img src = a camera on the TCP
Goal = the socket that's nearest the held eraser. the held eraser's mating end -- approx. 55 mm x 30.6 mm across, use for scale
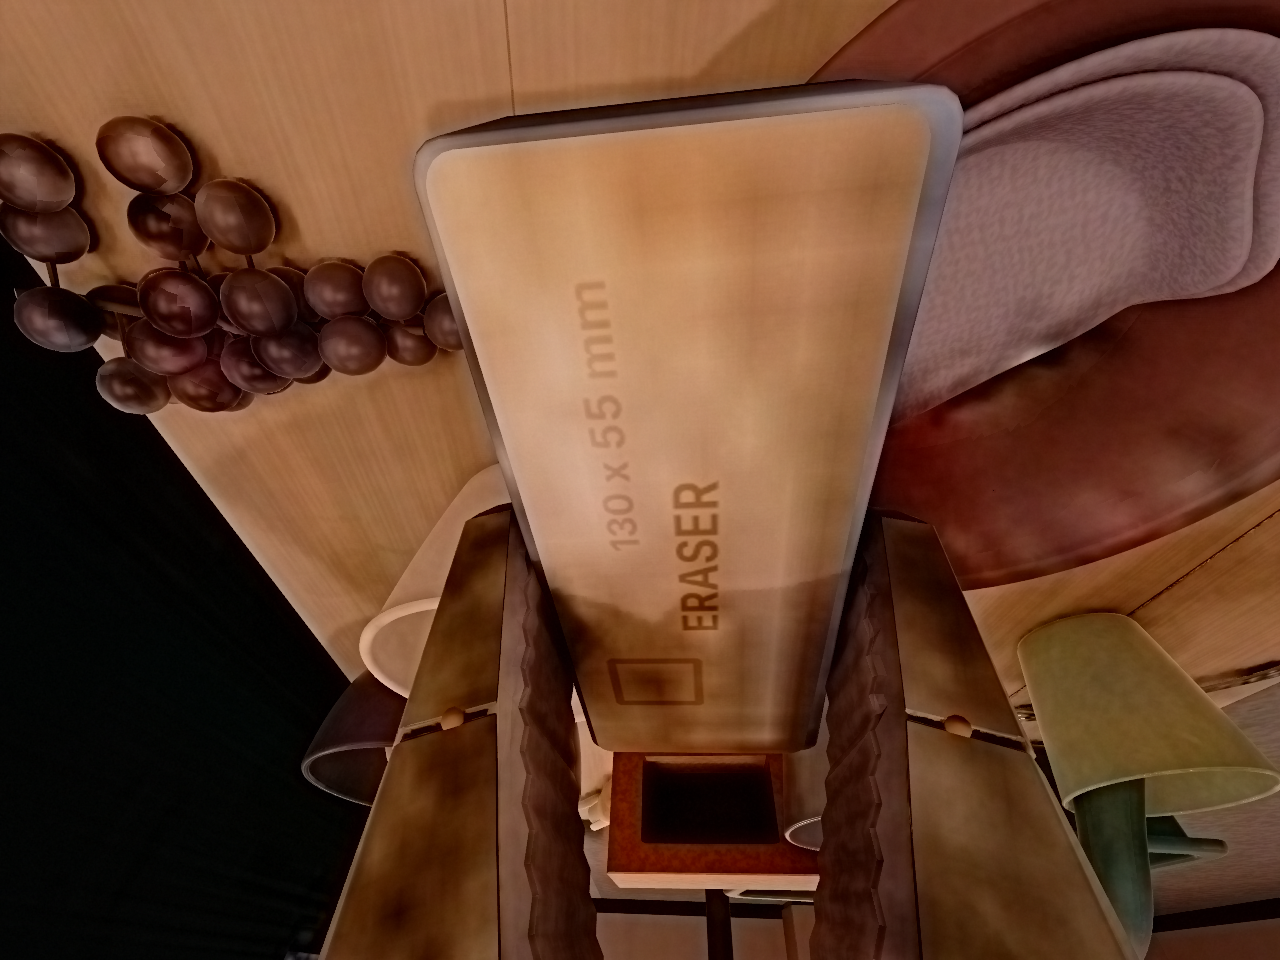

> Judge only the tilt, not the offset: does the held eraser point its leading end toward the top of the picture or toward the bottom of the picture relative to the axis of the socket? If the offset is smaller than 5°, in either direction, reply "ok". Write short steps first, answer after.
Leading end at (700, 696)
50 mm back along its center line: (695, 569)
If it were straight, that would be at (694, 596)
The difference has a component of 28.1 px toward the top of the picture
At about 4.11 px/mm, that's 28.1 / 4.11 = 6.8 mm
Its tail end leans asin(6.8 / 50) = 8° that way, so its leading end points toward the bottom of the picture
=> down

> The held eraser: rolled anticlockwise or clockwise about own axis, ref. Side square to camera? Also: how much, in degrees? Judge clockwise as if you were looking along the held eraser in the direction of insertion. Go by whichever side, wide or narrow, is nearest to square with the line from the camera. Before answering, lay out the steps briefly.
Across its leading end, its midline runs from (604, 696) to (800, 696)
Square to the camera, that would run from (604, 696) to (800, 695)
So it's rolled about 0°
=> 0°

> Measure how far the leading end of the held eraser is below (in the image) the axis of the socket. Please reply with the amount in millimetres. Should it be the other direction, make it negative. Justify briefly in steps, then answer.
Leading end at (700, 696), socket at (707, 797)
Gap along the axis ≈ 127.8 mm
Pushed straight in, it lands at (707, 812)
Its miss has a component of 15.1 px toward the bottom of the picture
Scale that way ≈ 2.57 px/mm
Offset = 15.1 / 2.57 = 5.9 mm
=> 5.9
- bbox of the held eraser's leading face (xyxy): [598, 646, 812, 754]
